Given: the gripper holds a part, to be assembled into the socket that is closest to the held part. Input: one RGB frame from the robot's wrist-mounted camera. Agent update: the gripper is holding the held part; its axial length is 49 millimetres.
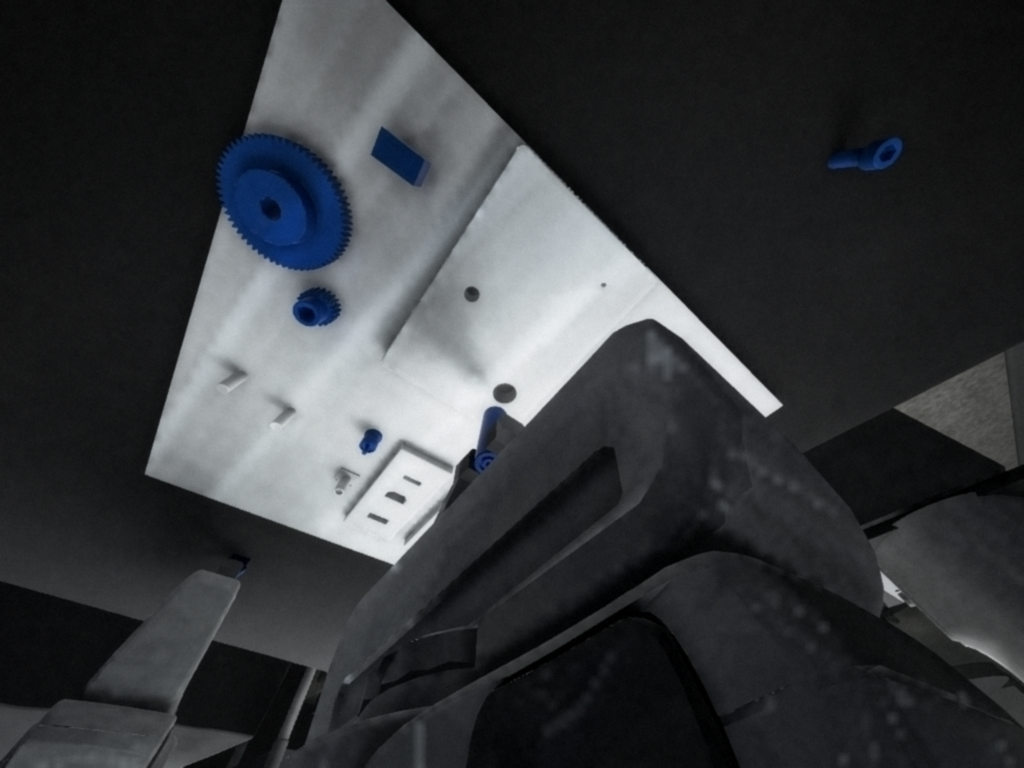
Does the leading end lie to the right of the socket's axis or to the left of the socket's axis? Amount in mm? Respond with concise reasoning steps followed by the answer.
Leading end at [495, 416], socket at [504, 393]
Gap along the axis ≈ 19.3 mm
Pushed straight in, it lands at [495, 400]
Its miss has a component of 8.7 px to the left
Scale that way ≈ 1.39 px/mm
Offset = 8.7 / 1.39 = 6.3 mm
Answer: Left, 6.3 mm
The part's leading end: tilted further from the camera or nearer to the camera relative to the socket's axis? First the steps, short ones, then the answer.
Leading end at [495, 416]
30 mm back along its center line: [491, 442]
If it were straight, that would be at [494, 447]
The difference has a component of 3.9 px nearer to the camera
At about 1.31 px/mm, that's 3.9 / 1.31 = 3.0 mm
Its rear end leans asin(3.0 / 30) = 6° that way, so its leading end points further from the camera
Answer: Further
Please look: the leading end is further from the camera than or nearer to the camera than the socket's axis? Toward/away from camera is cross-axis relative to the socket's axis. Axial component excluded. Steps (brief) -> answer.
Leading end at [495, 416], socket at [504, 393]
Gap along the axis ≈ 19.3 mm
Pushed straight in, it lands at [495, 400]
Its miss has a component of 6.9 px further from the camera
Scale that way ≈ 1.17 px/mm
Offset = 6.9 / 1.17 = 5.9 mm
Answer: Further
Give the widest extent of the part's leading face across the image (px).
24 px
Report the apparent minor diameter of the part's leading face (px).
21 px
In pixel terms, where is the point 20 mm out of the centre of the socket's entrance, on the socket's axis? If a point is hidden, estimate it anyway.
[504, 409]
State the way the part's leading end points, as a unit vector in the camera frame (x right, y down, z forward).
[0.02, -0.42, 0.91]
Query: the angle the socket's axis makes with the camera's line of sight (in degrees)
32 degrees
